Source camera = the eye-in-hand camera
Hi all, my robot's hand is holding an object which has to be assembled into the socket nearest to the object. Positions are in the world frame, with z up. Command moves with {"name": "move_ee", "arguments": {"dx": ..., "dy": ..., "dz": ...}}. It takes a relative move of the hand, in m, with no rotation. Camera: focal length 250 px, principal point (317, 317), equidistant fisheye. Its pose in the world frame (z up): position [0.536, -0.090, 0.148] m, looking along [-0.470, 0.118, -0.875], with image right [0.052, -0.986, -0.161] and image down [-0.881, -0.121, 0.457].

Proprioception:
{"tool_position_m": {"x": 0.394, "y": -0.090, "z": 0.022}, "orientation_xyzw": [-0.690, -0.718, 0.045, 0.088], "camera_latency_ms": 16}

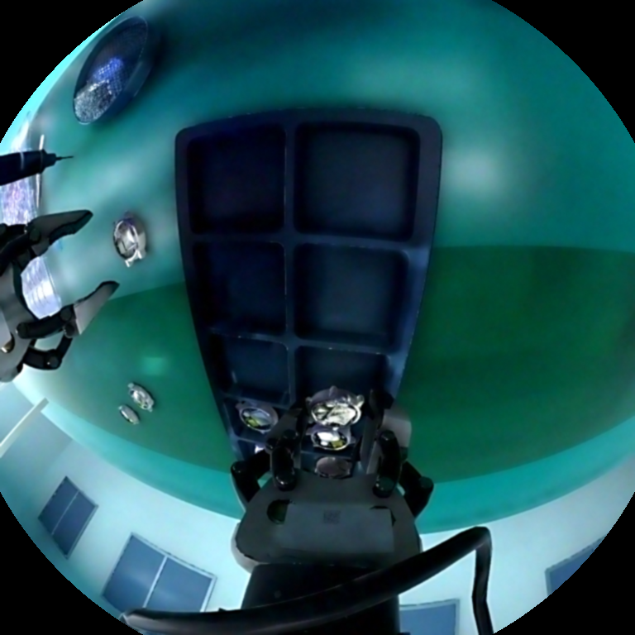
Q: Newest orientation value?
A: [-0.690, -0.718, 0.045, 0.088]
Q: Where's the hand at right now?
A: {"x": 0.394, "y": -0.090, "z": 0.022}
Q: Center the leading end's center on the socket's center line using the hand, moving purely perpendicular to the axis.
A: {"name": "move_ee", "arguments": {"dx": 0.011, "dy": -0.001, "dz": 0.000}}
